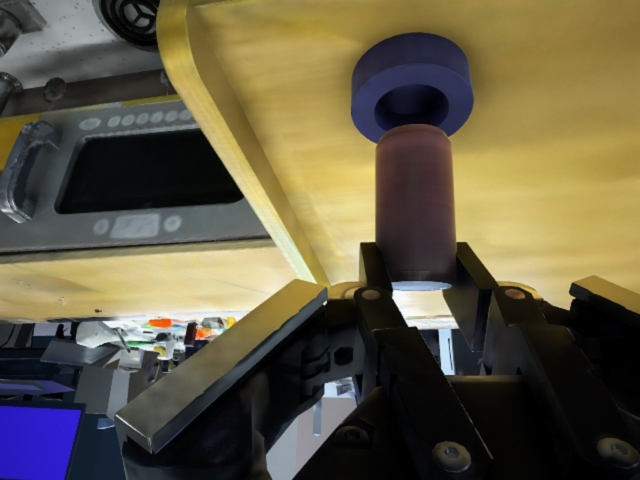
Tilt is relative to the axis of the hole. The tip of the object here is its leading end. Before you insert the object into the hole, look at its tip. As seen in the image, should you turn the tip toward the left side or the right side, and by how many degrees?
The left side, 2 degrees
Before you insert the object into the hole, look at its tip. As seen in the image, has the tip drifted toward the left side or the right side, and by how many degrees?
The right side, 2 degrees
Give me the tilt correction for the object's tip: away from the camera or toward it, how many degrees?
Away from the camera, 13°
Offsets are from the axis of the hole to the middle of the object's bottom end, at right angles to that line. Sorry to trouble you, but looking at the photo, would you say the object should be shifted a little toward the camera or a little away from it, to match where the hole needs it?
away
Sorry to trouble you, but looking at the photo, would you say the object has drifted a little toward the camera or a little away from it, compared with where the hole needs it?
toward
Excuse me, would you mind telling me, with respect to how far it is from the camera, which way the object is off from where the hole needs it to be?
Too near the camera
